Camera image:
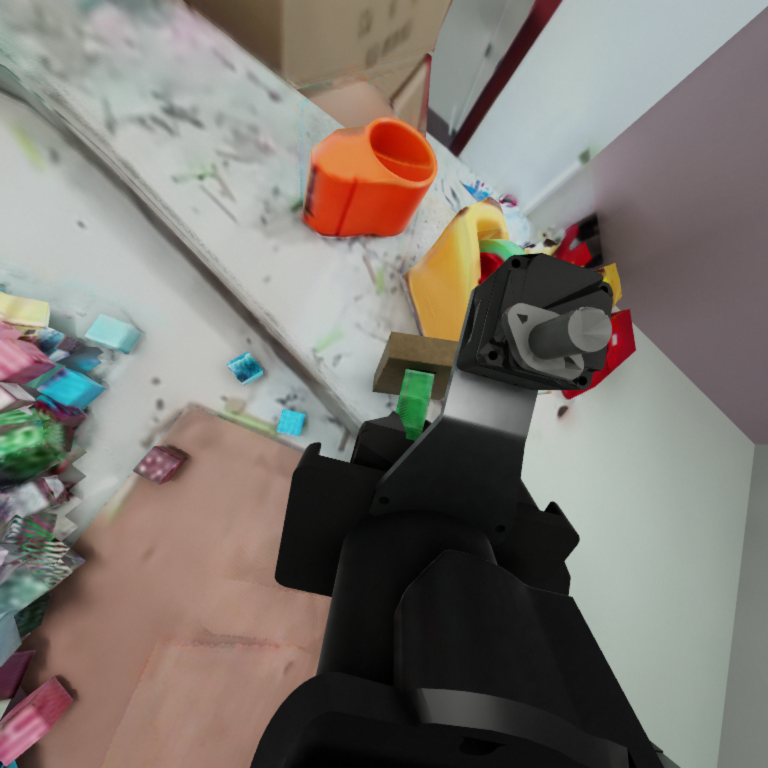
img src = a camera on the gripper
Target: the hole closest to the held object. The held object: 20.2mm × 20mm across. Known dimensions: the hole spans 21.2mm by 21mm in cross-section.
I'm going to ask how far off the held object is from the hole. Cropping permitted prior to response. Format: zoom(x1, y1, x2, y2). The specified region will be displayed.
zoom(370, 330, 500, 460)
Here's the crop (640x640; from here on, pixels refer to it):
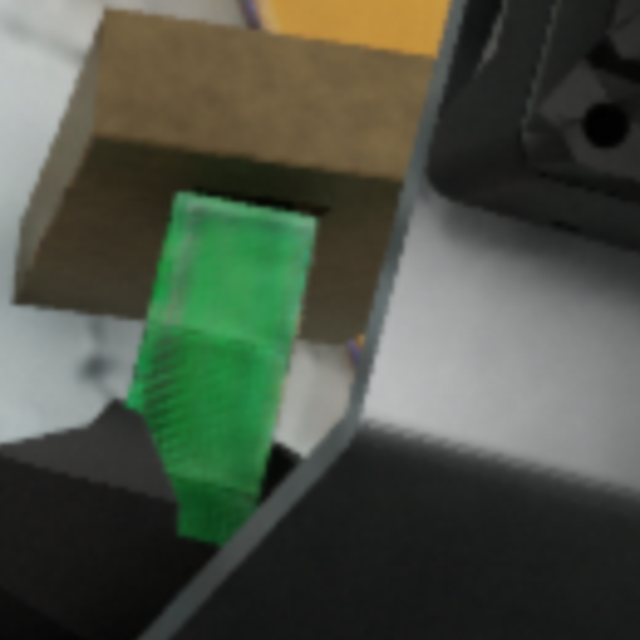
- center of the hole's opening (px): [244, 215]
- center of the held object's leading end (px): [247, 224]
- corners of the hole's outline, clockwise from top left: [193, 188], [332, 207], [291, 240], [164, 223]
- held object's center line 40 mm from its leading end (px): [188, 489]
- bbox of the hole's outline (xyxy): [164, 188, 332, 240]
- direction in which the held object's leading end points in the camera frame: [0.24, -0.94, 0.23]
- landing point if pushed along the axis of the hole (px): [249, 199]
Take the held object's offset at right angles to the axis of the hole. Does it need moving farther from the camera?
Yes.
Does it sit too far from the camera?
No.
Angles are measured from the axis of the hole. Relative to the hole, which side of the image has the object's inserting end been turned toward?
Right
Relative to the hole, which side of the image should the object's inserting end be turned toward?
Left
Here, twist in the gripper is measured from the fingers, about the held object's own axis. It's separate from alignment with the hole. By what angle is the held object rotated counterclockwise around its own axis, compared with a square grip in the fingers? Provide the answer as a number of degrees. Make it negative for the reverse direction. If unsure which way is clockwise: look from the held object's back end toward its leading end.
+16
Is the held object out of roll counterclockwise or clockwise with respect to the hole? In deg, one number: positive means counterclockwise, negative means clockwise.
+16
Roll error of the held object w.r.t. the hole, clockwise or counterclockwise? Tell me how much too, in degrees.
counterclockwise, 16 degrees
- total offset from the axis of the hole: 9.0 mm
